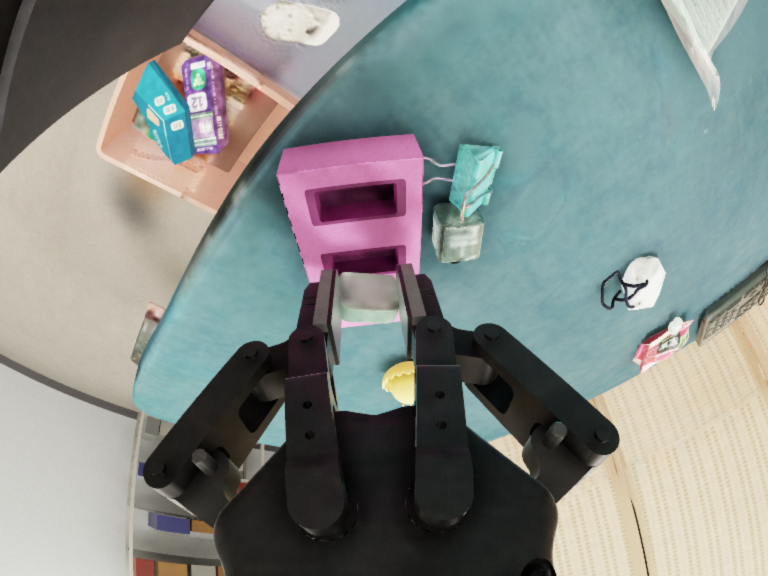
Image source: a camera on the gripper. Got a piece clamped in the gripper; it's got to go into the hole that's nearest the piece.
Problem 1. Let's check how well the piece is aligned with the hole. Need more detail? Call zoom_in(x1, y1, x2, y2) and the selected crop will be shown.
zoom_in(290, 190, 430, 330)
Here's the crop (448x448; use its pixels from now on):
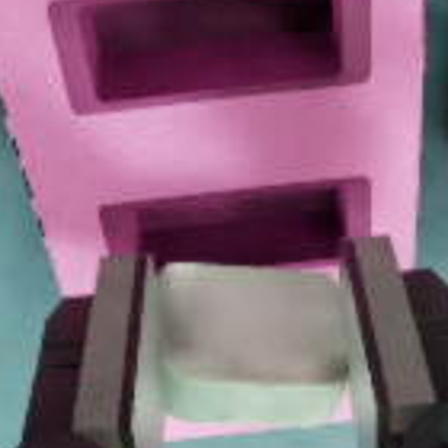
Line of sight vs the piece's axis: 47°
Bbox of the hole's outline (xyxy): [122, 185, 347, 280]
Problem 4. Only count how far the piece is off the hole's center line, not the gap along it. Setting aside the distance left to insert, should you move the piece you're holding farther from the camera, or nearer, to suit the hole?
Nearer
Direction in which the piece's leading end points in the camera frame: [-0.10, -0.75, 0.66]
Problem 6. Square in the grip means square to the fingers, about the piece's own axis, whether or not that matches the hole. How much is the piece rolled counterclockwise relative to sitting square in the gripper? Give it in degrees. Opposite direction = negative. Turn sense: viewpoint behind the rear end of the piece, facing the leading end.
-12
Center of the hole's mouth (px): (239, 234)
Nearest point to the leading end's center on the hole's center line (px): (243, 276)
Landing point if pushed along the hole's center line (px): (240, 248)
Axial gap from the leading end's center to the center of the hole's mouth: 8 mm
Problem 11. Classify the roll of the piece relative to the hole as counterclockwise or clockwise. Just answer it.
Clockwise
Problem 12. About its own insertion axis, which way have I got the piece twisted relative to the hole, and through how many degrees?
Clockwise, through 14 degrees.
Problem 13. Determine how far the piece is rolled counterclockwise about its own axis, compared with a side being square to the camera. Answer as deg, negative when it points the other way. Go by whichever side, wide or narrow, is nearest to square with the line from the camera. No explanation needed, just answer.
-12
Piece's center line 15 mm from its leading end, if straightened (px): (252, 371)
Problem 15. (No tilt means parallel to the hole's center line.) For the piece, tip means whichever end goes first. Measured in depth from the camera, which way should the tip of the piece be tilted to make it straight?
Toward the camera
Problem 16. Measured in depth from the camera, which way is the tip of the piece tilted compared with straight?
Away from the camera
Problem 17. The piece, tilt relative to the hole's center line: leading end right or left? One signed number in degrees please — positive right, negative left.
+1
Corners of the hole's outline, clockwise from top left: (122, 211), (346, 185), (347, 257), (139, 280)
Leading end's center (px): (244, 289)
